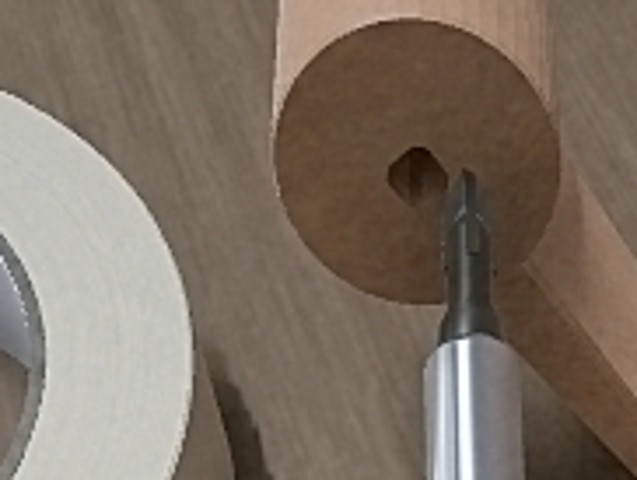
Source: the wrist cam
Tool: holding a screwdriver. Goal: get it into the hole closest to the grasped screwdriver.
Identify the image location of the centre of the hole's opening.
(417, 178)
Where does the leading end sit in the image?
(467, 174)
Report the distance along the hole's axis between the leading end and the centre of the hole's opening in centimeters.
0.60 cm
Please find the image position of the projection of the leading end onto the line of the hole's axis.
(417, 224)
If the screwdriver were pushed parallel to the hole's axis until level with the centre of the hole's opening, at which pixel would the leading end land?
(466, 127)
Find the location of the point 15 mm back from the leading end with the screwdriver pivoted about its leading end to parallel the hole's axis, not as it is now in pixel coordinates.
(469, 299)
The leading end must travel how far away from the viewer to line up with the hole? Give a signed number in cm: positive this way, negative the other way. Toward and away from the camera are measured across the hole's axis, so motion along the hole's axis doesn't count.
0.48
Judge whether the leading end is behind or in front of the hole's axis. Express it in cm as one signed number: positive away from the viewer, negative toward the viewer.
-0.48
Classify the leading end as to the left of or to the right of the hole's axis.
Right
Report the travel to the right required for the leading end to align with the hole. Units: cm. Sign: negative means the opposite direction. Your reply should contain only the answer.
-0.46
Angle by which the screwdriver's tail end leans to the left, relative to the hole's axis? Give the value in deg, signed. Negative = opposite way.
-1
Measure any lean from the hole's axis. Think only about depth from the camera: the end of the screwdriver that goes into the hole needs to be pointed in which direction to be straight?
Away from the camera
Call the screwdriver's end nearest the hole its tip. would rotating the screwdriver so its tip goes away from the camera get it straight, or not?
yes
